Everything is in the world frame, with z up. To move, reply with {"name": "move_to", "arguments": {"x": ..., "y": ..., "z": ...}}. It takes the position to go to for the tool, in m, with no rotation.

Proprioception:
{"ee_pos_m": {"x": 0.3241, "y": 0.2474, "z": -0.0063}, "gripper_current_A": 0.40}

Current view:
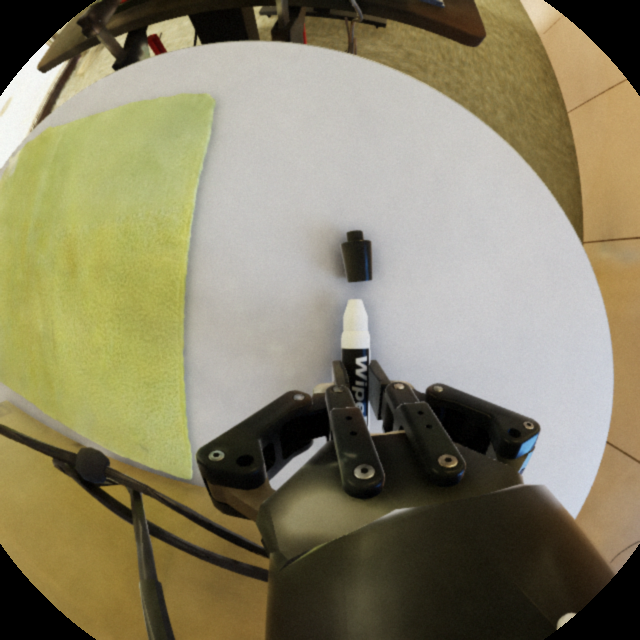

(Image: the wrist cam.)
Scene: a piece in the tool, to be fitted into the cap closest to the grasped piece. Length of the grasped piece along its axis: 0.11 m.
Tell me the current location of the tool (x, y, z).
{"x": 0.3241, "y": 0.2474, "z": -0.0063}

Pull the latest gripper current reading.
0.40 A
